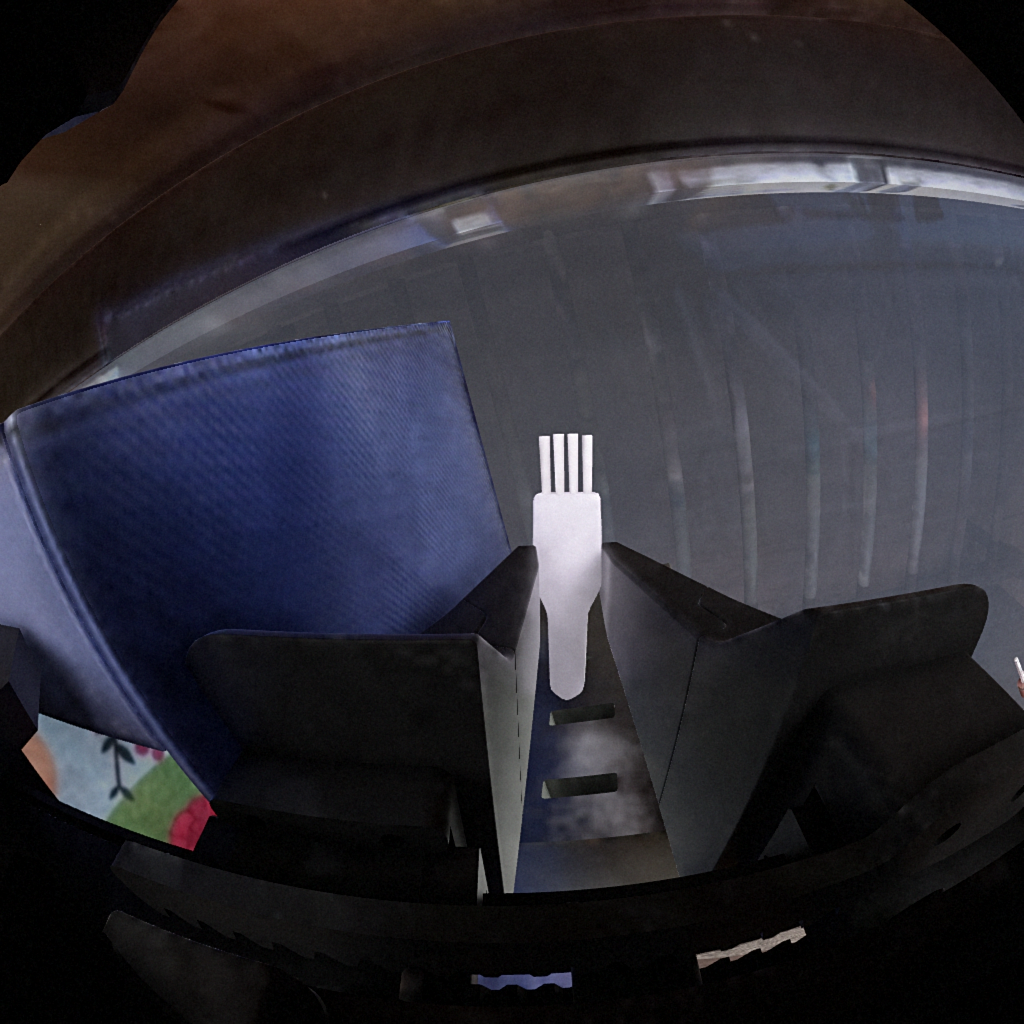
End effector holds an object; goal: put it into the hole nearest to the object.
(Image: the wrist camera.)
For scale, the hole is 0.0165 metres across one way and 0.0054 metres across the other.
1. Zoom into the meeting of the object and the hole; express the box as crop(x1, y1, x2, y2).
crop(440, 500, 740, 800)
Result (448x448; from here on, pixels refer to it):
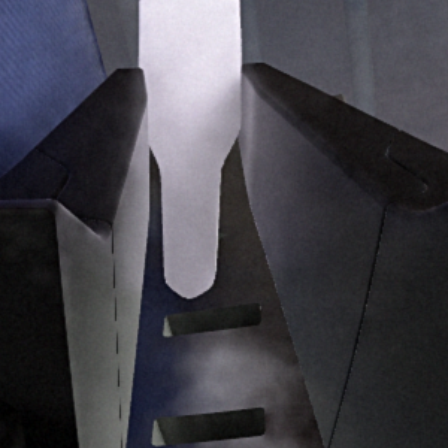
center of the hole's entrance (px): (212, 320)
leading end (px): (190, 293)
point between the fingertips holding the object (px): (180, 100)
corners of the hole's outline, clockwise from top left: (165, 314), (260, 302), (261, 324), (162, 337)
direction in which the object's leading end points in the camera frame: [0.03, 0.99, 0.14]
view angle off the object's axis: 60°
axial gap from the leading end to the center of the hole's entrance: 7 mm
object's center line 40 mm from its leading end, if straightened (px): (130, 80)
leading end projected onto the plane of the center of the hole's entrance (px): (198, 321)

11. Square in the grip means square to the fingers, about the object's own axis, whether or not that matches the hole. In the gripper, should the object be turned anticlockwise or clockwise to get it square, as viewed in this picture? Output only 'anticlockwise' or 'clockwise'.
anticlockwise

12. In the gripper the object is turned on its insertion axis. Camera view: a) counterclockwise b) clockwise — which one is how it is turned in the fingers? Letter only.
b

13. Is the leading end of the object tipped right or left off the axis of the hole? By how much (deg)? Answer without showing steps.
left, 14°

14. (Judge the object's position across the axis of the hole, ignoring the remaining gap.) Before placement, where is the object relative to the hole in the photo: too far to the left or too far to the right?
It's too far to the left.

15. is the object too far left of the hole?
yes

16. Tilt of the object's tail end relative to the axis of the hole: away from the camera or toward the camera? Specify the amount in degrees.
away, 11°

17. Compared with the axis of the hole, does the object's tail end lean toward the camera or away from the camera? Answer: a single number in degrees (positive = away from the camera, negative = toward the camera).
11

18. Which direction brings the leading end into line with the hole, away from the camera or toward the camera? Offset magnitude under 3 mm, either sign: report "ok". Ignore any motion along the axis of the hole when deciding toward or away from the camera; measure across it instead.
ok
